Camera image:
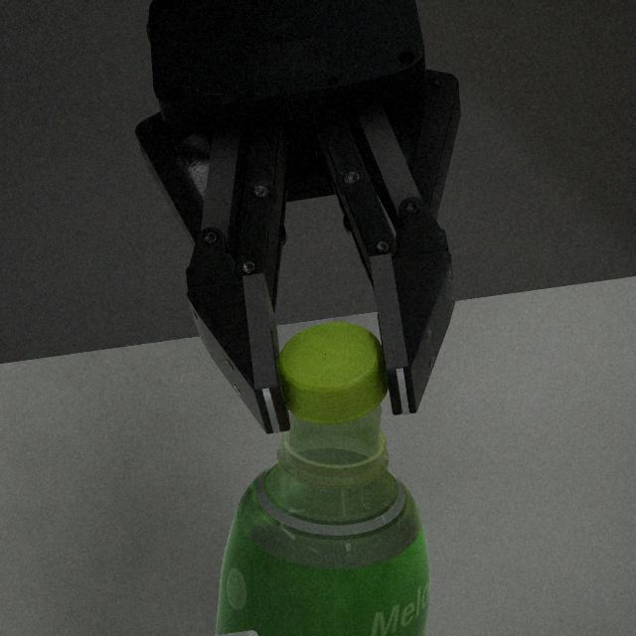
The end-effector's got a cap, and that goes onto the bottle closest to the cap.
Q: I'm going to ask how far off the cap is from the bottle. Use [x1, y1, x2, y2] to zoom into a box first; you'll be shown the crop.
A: [260, 330, 410, 480]
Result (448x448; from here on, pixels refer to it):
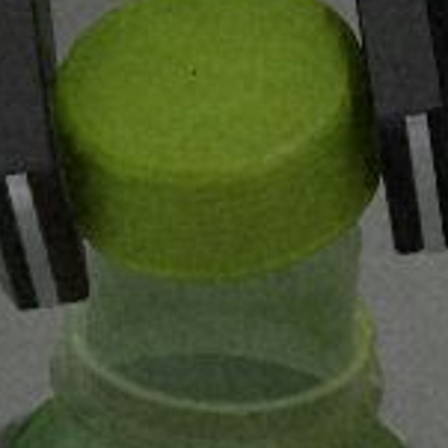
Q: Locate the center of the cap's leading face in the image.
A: (224, 172)
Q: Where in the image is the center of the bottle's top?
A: (226, 231)
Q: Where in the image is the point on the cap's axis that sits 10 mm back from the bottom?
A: (209, 92)
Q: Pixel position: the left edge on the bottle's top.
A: (88, 222)
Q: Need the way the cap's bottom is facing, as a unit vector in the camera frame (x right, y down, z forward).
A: [0.15, 0.76, 0.64]
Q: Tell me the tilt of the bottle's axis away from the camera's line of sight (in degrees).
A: 59 degrees
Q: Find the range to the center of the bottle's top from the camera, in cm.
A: 54.5 cm
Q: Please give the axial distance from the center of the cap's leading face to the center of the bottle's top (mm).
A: 6.5 mm
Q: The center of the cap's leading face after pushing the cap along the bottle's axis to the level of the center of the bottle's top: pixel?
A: (220, 231)
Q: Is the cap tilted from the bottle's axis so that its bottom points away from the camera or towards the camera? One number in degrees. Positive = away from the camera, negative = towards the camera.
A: +12
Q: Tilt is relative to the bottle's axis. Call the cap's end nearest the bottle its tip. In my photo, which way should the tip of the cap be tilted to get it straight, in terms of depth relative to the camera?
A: Toward the camera
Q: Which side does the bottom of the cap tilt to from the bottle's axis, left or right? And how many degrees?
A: Right, 11 degrees
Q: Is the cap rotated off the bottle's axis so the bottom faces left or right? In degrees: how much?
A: Right, 11 degrees
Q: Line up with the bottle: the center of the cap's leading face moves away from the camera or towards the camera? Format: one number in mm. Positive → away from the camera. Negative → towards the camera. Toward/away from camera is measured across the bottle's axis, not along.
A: 0.0
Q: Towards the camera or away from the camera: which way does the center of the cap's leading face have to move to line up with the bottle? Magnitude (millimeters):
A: 0.0 mm
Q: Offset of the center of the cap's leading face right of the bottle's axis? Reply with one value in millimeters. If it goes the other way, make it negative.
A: -0.5
